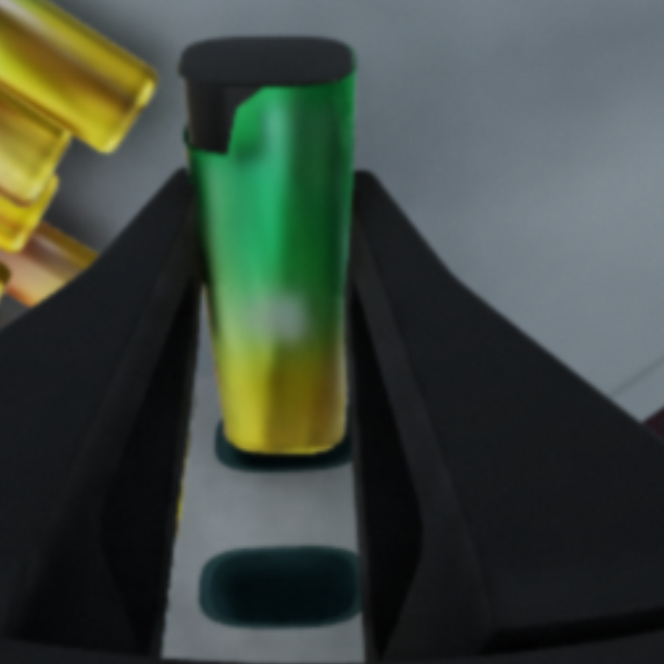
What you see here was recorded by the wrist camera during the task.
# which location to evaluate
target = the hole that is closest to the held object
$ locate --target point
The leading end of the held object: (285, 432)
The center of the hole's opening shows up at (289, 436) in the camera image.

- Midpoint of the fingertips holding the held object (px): (274, 203)
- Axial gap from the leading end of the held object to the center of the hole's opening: 8 mm
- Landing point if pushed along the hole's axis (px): (290, 455)

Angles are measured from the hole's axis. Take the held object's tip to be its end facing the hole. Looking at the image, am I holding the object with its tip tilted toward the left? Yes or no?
Yes

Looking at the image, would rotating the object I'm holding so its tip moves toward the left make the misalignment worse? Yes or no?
Yes

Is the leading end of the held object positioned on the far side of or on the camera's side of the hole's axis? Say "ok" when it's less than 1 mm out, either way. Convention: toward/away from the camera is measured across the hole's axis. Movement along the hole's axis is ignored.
Camera's side

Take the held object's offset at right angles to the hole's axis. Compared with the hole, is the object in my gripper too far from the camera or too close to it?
It's too close to the camera.

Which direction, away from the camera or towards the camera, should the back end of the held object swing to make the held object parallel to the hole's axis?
Away

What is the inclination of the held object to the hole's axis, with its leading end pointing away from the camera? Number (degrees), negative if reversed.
2
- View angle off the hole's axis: 32°
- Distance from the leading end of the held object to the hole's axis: 4 mm
